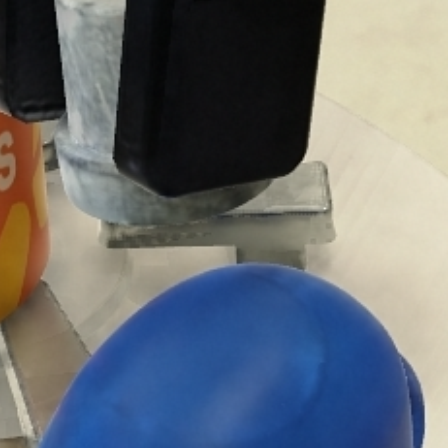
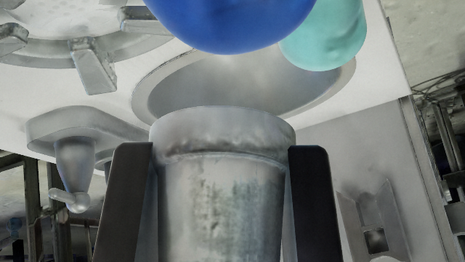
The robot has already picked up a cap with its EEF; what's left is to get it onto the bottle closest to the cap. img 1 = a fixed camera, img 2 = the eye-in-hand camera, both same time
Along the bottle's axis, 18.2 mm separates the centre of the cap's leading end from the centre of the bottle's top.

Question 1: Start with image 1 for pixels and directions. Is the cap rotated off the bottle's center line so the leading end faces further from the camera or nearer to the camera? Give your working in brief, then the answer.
Leading end at (174, 172)
10 mm back along its center line: (161, 94)
If it were straight, that would be at (168, 102)
The difference has a component of 10.1 px further from the camera
At about 5.31 px/mm, that's 10.1 / 5.31 = 1.9 mm
Its tail end leans asin(1.9 / 10) = 11° that way, so its leading end points nearer to the camera
Answer: Nearer
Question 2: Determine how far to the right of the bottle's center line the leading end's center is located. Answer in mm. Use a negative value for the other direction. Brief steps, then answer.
Leading end at (174, 172), bottle at (233, 311)
Gap along the axis ≈ 18.2 mm
Pushed straight on, it lands at (183, 288)
Its miss has a component of 48.1 px to the left
Scale that way ≈ 8.17 px/mm
Offset = 48.1 / 8.17 = 5.9 mm
Answer: -5.9
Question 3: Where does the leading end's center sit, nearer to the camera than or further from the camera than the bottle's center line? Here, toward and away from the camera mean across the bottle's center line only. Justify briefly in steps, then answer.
Image 1: leading end at (174, 172), bottle at (233, 311)
Image 2: leading end at (222, 134), bottle at (244, 31)
Let g be the gap along the axis, d the offset away from image 1's camera, and s the offset to the right in image 1
s ≈ -5.9 mm
In image 1 it looks 16.5 mm out along the axis: 0.73 g + 0.68 d + 0.01 s = 16.5
In image 2 it looks 16.5 mm out along the axis: 0.88 g - 0.33 d - 0.35 s = 16.5
Solving: g = 18.2 mm, d = 4.8 mm
Answer: Further
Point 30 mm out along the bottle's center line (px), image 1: (222, 113)
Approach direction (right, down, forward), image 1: [-0.02, 0.70, 0.71]
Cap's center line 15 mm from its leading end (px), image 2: (220, 219)
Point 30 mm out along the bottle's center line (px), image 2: (278, 189)
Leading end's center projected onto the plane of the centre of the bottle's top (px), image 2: (205, 43)
